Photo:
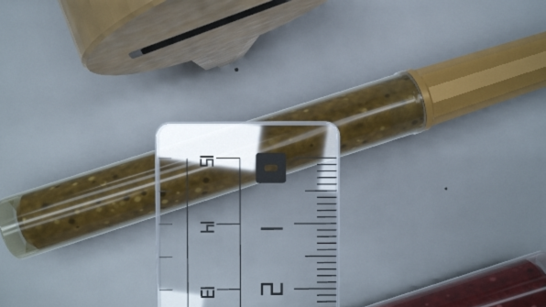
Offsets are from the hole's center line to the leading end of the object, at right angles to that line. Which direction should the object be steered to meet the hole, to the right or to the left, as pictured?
It should be steered to the right.
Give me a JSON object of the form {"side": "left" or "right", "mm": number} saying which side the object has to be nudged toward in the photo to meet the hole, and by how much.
{"side": "right", "mm": 3.1}
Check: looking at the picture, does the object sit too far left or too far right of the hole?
Too far left
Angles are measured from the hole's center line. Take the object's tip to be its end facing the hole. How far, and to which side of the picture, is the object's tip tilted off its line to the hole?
21° to the right
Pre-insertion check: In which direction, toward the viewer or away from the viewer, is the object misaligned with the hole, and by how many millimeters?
Toward the viewer, 8.3 mm
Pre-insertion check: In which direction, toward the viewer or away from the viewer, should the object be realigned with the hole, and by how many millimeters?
Away from the viewer, 8.3 mm
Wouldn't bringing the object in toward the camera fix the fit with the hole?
No
